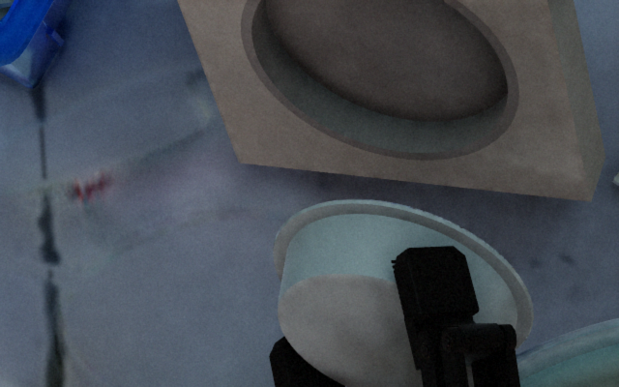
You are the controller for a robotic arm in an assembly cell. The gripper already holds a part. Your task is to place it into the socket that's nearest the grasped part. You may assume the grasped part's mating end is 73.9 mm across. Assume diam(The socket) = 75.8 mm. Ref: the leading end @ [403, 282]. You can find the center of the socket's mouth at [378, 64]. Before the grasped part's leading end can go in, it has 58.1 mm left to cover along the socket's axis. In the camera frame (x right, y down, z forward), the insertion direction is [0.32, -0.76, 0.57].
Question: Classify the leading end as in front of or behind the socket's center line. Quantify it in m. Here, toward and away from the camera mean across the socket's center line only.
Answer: 0.0112 m behind

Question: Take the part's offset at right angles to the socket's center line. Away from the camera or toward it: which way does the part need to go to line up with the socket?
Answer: toward

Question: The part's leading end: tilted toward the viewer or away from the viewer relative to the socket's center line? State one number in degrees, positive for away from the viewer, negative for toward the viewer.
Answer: 0

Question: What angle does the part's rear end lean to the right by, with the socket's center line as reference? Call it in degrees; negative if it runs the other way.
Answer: 1
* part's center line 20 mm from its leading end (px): [382, 341]
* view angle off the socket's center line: 52°
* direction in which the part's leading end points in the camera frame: [0.30, -0.77, 0.56]
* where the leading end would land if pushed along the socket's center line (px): [463, 123]
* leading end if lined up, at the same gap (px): [313, 222]
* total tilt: 1°
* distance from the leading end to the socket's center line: 0.0307 m
